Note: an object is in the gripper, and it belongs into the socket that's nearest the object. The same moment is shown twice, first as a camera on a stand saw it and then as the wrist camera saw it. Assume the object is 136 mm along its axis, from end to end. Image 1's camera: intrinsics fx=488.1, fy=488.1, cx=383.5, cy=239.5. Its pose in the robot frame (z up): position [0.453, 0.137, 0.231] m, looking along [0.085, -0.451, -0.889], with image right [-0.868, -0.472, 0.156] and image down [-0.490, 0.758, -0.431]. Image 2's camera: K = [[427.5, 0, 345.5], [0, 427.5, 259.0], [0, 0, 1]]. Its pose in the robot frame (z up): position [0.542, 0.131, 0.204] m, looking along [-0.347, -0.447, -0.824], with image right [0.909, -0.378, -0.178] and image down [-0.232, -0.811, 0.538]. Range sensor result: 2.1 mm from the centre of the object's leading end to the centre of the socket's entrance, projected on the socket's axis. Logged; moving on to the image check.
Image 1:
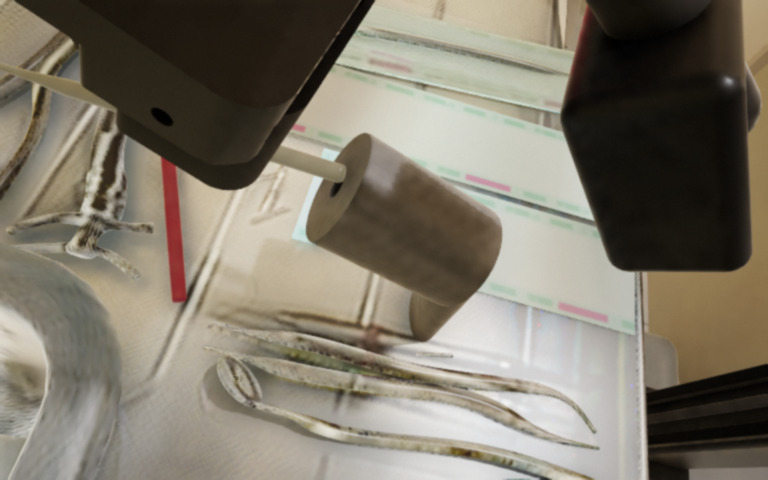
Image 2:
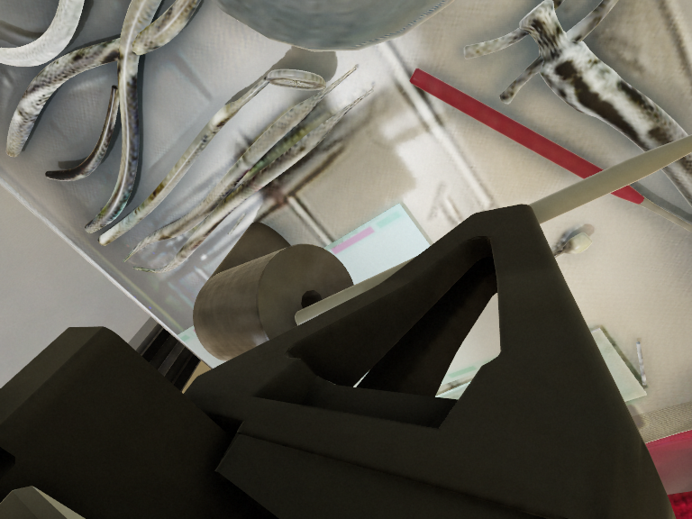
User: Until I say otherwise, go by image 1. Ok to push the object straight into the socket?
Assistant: Not yet. Swing the object's rear end 11° up in the image and 33° towards the camera, pivoting on its leading end. Move the object 3.8 mm down in the image and 7.2 mm away from the camera. Then push it straight in.
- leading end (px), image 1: (343, 174)
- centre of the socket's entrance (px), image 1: (336, 186)
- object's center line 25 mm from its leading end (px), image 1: (262, 149)
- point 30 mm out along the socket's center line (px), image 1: (242, 134)
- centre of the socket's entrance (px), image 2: (312, 302)
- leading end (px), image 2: (299, 320)
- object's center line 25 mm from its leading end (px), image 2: (377, 285)
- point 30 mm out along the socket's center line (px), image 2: (381, 291)
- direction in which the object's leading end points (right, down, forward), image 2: [-0.86, 0.42, 0.28]
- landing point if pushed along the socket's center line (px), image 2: (295, 321)
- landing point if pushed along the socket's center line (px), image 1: (349, 178)

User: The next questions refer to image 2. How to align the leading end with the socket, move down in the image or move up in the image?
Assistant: up

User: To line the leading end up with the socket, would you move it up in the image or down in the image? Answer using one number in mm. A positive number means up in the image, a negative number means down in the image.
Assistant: 4.6

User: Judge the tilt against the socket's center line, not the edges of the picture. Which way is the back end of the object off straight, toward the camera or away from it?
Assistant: Away from the camera, by 31°.

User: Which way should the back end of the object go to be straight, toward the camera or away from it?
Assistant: Toward the camera, by 31°.
